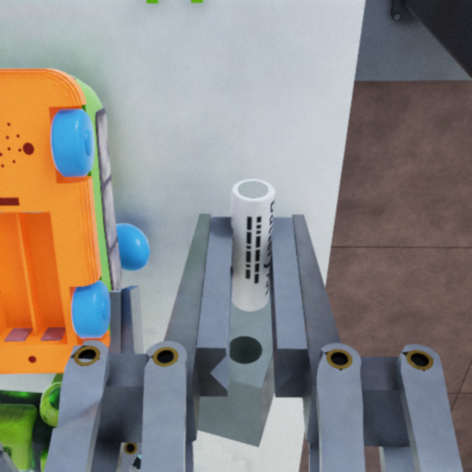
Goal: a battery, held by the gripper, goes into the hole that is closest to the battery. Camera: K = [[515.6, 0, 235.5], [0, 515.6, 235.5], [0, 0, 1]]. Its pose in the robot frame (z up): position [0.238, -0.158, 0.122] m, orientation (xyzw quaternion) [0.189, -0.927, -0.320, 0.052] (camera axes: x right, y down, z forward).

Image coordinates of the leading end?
x=249, y=301
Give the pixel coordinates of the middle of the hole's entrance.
x=244, y=349
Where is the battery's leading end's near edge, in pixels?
x=249, y=314
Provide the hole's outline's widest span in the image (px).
35
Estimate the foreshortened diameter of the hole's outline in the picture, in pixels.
28
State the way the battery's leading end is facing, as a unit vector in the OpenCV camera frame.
[-0.01, 0.79, 0.61]
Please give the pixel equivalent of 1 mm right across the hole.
2.3
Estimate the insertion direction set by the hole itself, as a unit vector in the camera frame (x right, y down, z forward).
[0.00, 0.79, 0.61]
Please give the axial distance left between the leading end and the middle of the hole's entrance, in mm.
33.9
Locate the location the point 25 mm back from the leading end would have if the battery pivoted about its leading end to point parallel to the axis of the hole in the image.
x=251, y=250
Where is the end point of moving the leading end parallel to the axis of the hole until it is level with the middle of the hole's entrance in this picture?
x=248, y=358
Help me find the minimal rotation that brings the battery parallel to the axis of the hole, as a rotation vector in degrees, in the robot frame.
[0, 0, 0]
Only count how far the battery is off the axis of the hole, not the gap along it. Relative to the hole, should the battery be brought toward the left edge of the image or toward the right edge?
It should be brought toward the left edge.
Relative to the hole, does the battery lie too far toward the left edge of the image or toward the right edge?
It lies too far toward the right edge.
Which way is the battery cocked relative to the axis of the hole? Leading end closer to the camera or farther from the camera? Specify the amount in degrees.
0.4° closer
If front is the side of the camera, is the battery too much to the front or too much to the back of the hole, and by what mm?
Too much to the front, 4.8 mm.
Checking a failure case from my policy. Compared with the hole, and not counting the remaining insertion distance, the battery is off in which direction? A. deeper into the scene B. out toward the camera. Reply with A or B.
B
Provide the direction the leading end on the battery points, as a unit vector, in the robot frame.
[-0.38, 0.93, 0.01]
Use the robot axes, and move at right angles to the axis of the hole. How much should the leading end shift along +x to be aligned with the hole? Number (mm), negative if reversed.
1.5
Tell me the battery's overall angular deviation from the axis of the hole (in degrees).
0.5
